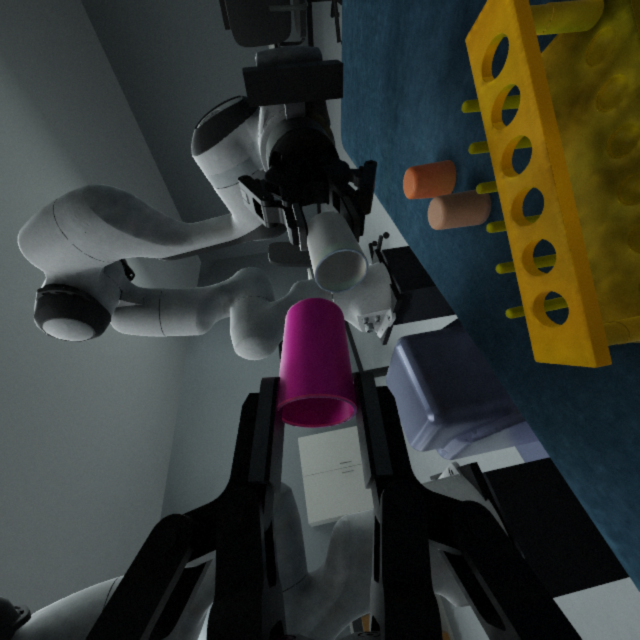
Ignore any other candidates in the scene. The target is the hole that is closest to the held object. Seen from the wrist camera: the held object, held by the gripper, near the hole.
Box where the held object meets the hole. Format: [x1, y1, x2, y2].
[120, 150, 450, 480]
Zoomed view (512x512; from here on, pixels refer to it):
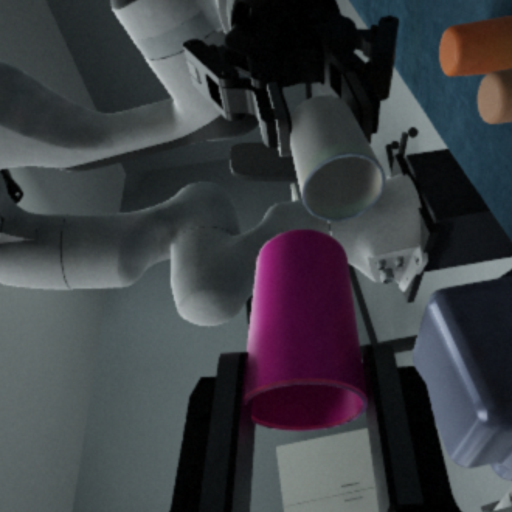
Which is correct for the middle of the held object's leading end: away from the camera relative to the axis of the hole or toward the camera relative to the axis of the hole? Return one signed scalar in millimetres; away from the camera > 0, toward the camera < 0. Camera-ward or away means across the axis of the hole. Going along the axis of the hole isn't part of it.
-15.0
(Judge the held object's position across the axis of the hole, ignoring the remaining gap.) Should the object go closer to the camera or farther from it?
Farther
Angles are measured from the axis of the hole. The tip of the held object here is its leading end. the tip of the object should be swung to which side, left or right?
left
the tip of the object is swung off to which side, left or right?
right
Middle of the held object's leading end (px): [302, 254]
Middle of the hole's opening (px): [344, 190]
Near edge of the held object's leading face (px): [291, 226]
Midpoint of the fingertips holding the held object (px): [308, 385]
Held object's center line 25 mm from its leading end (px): [304, 317]
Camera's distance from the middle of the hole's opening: 18.3 cm
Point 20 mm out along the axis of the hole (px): [356, 222]
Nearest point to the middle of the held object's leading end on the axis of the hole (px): [371, 262]
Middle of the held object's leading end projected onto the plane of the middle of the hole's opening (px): [284, 179]
